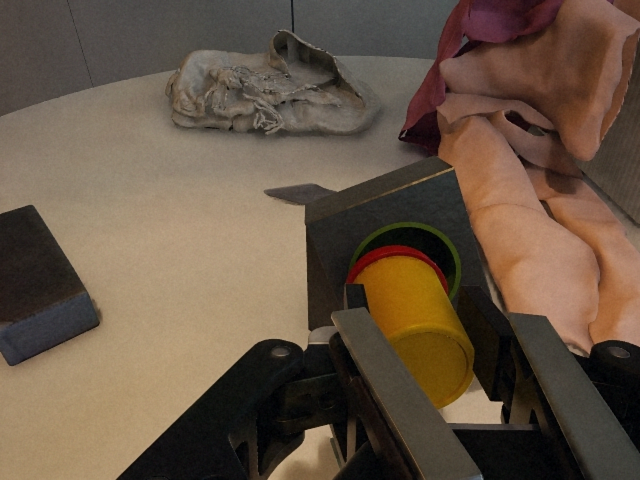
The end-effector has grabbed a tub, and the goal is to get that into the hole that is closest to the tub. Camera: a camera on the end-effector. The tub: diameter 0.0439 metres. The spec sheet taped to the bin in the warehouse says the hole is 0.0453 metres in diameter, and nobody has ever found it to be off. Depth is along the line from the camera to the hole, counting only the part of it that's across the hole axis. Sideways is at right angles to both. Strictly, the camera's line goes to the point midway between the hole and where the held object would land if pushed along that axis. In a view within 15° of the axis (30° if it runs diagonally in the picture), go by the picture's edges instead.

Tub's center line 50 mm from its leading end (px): (418, 358)
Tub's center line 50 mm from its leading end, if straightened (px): (416, 350)
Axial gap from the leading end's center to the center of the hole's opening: 1.9 mm

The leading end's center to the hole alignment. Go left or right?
Right

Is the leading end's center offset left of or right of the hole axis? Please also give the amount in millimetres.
Left, 7.1 mm

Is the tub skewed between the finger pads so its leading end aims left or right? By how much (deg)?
Left, 3°
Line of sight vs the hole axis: 26°
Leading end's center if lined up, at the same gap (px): (405, 277)
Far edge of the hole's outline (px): (422, 318)
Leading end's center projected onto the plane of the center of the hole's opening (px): (391, 286)

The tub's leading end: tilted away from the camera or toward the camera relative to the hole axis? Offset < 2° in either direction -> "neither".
Toward

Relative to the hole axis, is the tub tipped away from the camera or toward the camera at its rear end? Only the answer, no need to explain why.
Away
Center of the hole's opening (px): (404, 276)

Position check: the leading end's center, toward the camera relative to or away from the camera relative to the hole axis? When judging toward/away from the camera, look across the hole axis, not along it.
Away

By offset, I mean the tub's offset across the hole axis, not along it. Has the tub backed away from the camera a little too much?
Yes
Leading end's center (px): (392, 288)
